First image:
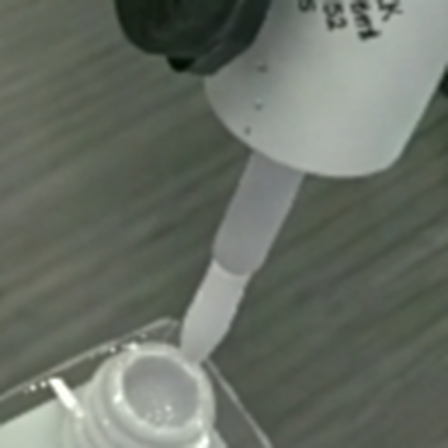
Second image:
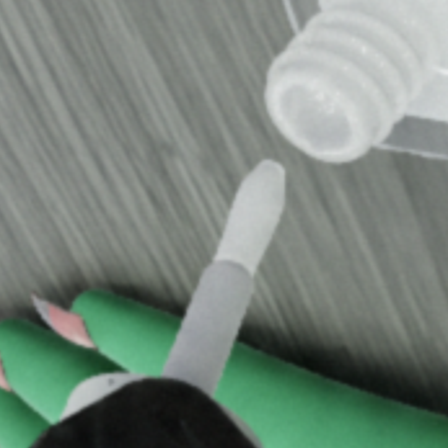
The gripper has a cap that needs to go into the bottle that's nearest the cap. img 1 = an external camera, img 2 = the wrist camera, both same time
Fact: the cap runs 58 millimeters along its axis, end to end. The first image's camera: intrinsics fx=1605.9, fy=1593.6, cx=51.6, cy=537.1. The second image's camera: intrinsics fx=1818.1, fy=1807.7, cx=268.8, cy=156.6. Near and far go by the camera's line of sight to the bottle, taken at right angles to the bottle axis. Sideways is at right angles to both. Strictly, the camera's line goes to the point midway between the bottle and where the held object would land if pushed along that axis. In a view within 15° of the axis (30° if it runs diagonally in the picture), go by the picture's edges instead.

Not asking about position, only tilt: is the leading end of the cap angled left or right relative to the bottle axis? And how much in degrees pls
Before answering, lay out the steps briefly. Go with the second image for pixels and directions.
Leading end at (272, 169)
20 mm back along its center line: (197, 358)
If it were straight, that would be at (137, 330)
The difference has a component of 63.9 px right
At about 12.76 px/mm, that's 63.9 / 12.76 = 5.0 mm
Its back end leans asin(5.0 / 20) = 14° that way, so its leading end points left
Final answer: Left, 14 degrees
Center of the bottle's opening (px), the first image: (162, 390)
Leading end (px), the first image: (191, 356)
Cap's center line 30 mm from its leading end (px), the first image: (319, 75)
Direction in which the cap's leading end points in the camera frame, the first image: [-0.25, 0.60, 0.76]
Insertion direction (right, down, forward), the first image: [-0.29, 0.37, 0.88]
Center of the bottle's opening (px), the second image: (313, 119)
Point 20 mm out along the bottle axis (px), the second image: (183, 273)
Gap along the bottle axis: 6.5 mm
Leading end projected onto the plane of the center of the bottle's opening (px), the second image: (313, 121)
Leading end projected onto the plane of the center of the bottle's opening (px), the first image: (164, 390)
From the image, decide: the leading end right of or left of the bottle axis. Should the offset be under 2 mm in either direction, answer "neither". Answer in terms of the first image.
neither
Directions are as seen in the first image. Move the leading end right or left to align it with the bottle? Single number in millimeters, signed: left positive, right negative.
0.1
